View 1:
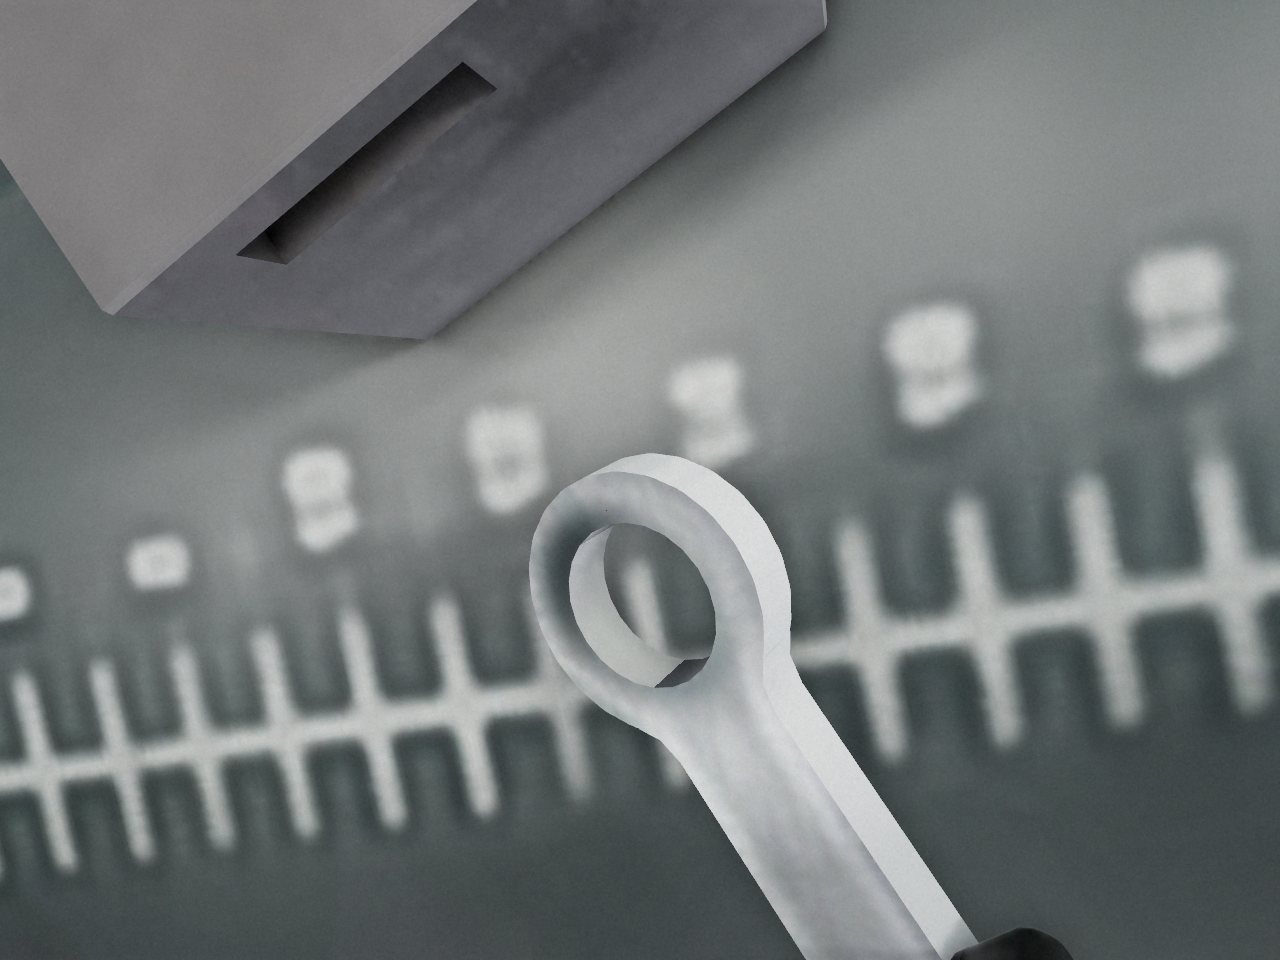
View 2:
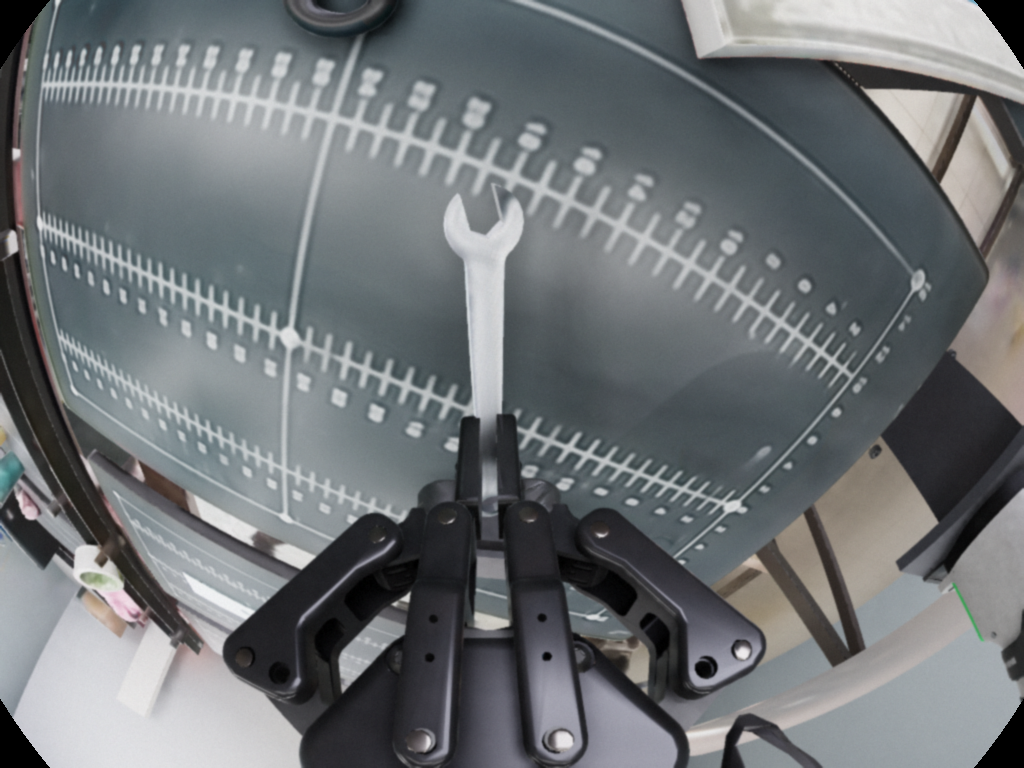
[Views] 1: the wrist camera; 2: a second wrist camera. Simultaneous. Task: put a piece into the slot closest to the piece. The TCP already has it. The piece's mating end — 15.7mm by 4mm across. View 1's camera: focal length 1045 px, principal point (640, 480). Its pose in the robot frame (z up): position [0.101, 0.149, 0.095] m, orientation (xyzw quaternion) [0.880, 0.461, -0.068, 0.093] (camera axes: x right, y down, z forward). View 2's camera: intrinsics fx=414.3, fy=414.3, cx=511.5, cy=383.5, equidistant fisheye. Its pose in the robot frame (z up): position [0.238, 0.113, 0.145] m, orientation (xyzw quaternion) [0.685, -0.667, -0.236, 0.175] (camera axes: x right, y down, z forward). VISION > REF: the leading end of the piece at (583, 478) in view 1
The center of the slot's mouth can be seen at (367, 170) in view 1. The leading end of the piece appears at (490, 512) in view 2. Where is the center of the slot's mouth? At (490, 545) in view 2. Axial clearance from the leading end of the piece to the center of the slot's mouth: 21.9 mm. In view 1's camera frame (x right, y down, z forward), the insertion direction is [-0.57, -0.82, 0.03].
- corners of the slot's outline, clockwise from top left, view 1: (235, 255), (462, 61), (497, 88), (286, 264)
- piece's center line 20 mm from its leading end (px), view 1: (767, 759)
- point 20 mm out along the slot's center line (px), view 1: (560, 452)
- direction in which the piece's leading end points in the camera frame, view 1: [-0.55, -0.83, 0.05]
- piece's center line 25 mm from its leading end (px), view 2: (489, 474)
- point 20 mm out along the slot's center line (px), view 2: (489, 520)
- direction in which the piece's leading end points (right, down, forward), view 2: [-0.01, 0.82, 0.57]
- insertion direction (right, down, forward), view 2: [0.00, 0.83, 0.56]
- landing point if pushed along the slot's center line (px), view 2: (492, 541)
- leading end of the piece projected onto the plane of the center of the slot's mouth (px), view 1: (381, 184)
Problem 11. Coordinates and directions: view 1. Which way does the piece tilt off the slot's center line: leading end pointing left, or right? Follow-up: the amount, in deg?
1° right
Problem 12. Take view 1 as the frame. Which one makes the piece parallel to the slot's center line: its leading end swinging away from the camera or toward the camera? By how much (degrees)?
1° toward
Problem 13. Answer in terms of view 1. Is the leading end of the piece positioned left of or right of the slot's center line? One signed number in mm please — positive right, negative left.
0.2
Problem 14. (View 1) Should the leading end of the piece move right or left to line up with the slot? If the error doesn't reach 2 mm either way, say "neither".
neither
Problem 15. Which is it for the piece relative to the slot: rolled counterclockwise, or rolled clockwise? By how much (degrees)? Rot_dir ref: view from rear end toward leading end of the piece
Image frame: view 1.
21° counterclockwise
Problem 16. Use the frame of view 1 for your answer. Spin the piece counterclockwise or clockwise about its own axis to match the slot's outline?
clockwise
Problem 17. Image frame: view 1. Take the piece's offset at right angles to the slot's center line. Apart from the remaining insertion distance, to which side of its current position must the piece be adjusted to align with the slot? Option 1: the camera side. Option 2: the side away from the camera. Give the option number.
1
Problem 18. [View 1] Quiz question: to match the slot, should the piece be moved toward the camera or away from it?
Toward it
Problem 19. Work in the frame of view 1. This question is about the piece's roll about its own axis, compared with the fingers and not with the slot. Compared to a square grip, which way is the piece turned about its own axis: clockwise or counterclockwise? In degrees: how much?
14° counterclockwise
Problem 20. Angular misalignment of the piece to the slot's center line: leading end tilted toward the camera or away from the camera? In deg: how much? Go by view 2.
1° away
